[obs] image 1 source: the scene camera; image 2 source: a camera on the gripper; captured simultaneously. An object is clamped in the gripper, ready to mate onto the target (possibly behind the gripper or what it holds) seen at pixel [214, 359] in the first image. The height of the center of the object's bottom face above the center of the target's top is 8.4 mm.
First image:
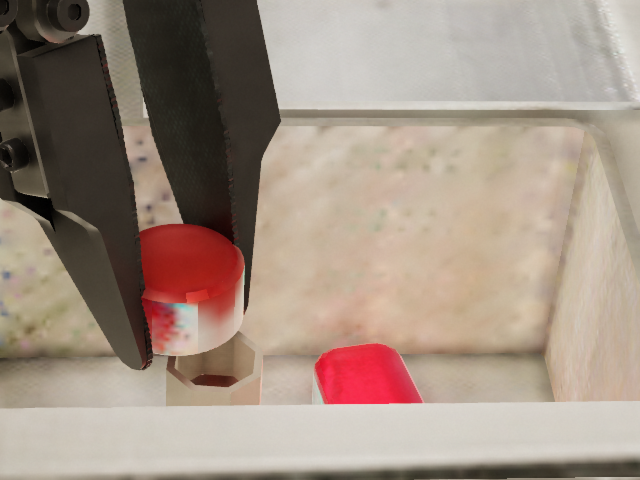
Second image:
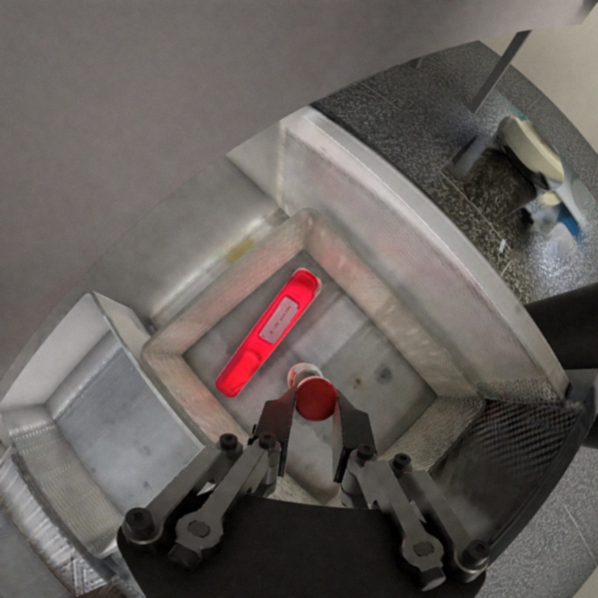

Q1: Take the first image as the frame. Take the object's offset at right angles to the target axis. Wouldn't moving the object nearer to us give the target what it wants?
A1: Yes
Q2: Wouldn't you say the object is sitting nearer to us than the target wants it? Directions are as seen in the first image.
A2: No
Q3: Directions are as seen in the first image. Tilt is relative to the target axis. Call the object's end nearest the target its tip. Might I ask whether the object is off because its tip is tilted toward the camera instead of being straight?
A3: Yes
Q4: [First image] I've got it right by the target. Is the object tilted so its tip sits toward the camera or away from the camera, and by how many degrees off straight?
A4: Tip toward the camera, 3°
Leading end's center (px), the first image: [177, 317]
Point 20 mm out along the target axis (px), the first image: [216, 272]
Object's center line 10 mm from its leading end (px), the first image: [177, 271]
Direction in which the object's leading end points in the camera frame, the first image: [-0.03, 0.82, 0.57]
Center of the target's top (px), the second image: [308, 384]
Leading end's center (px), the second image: [315, 396]
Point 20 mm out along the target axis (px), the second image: [311, 387]
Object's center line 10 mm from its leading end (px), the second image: [316, 399]
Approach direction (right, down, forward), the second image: [-0.04, 0.20, 0.98]
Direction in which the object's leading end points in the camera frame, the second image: [-0.01, 0.15, 0.99]
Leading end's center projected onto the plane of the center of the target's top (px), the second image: [313, 394]
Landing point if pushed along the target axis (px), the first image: [177, 353]
